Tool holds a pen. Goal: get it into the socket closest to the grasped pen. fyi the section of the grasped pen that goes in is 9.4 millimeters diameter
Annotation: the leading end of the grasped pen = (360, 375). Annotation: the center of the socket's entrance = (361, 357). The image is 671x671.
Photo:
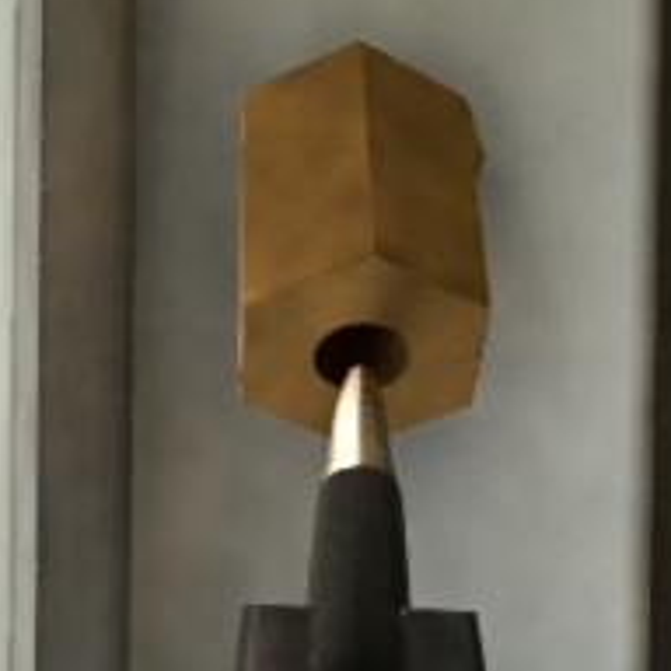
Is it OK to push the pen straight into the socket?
Not yet. Swing the pen's rear end 3° to the right and 10° further from the camera, pivoting on its leading end. Shift the pen 1.8 mm further from the camera. Then push it straight in.
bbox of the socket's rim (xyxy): [313, 323, 410, 391]
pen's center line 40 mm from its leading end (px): (357, 596)
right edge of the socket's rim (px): (410, 354)
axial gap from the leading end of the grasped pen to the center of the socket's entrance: 4.7 mm
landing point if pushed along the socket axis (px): (359, 348)
